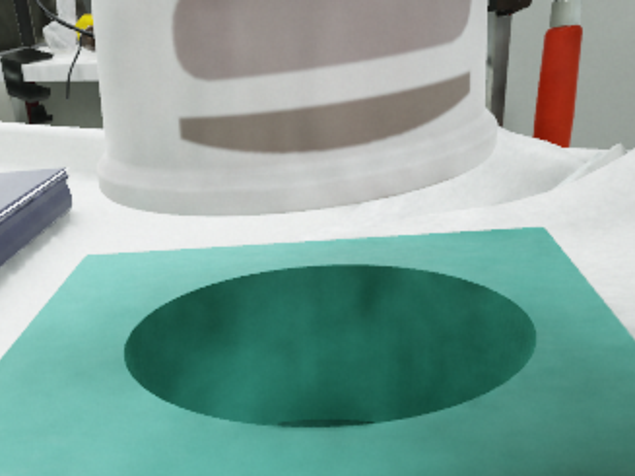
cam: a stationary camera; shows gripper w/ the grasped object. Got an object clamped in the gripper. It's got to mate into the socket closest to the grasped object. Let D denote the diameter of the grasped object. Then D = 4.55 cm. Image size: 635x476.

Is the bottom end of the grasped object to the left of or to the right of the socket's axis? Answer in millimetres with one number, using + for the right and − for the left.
-3

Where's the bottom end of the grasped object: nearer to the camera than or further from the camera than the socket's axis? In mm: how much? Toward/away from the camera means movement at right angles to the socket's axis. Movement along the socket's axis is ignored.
Further, 2 mm

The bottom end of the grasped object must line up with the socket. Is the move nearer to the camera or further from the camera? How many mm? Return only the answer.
Nearer, 2 mm

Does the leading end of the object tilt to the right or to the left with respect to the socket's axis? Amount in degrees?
Right, 0.7°

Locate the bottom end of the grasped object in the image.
(288, 161)

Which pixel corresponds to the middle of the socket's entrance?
(319, 329)

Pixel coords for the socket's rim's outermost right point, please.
(530, 318)

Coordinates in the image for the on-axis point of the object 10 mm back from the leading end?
(284, 68)

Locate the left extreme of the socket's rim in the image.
(127, 339)

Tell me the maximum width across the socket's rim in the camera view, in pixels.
413 px

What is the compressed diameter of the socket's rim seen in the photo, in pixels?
162 px

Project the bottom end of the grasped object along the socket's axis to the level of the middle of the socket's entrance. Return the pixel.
(292, 323)

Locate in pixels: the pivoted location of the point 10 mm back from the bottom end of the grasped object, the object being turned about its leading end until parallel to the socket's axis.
(285, 68)

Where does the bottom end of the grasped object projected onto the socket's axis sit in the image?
(317, 163)
